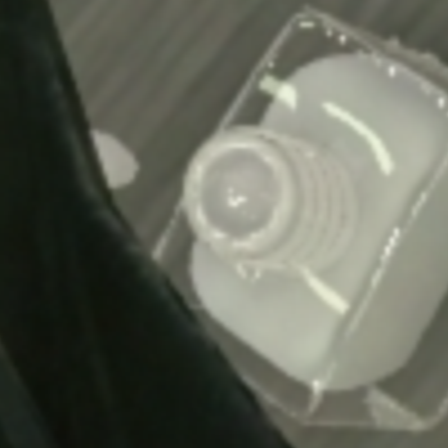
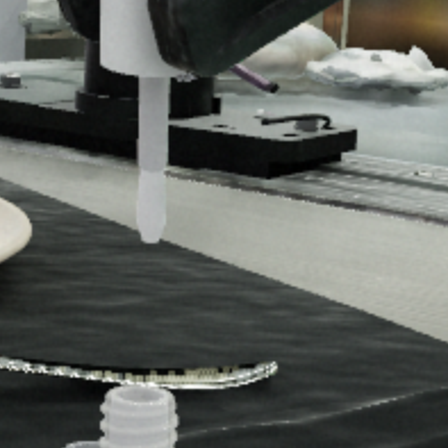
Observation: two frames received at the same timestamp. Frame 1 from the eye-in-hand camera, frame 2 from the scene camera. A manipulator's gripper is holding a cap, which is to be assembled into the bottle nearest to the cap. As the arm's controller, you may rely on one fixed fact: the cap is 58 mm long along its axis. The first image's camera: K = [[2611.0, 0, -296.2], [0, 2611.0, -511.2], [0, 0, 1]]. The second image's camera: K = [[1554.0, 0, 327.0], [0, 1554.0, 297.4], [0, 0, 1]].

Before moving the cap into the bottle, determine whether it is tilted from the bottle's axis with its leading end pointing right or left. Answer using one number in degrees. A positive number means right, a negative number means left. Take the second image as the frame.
1
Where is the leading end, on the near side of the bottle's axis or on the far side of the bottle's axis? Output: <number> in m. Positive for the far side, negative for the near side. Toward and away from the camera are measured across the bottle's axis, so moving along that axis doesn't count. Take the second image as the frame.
0.0021
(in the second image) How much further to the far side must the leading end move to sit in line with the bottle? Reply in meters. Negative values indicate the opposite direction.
-0.0021
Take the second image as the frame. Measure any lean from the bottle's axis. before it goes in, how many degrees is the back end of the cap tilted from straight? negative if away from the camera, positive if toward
+8°
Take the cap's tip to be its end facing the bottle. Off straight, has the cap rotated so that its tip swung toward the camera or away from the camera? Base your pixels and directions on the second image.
Away from the camera
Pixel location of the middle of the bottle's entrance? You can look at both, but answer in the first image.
[235, 192]
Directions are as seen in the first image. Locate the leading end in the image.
[126, 169]
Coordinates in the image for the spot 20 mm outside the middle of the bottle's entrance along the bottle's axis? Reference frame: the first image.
[125, 165]
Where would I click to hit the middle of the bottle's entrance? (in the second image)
[140, 394]
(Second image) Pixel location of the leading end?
[150, 240]
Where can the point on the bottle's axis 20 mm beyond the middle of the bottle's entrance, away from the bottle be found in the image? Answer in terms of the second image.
[146, 267]
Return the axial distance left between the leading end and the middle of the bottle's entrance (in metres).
0.0237
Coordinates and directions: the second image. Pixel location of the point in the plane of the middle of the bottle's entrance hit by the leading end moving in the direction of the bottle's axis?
[143, 390]
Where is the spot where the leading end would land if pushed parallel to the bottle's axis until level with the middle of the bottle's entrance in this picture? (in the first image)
[257, 201]
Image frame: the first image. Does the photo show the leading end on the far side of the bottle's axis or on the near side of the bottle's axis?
near side
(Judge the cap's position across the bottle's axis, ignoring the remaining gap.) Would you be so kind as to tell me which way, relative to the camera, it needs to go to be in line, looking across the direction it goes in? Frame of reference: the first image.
Away from the camera
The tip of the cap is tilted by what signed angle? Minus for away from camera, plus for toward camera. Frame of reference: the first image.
+8°
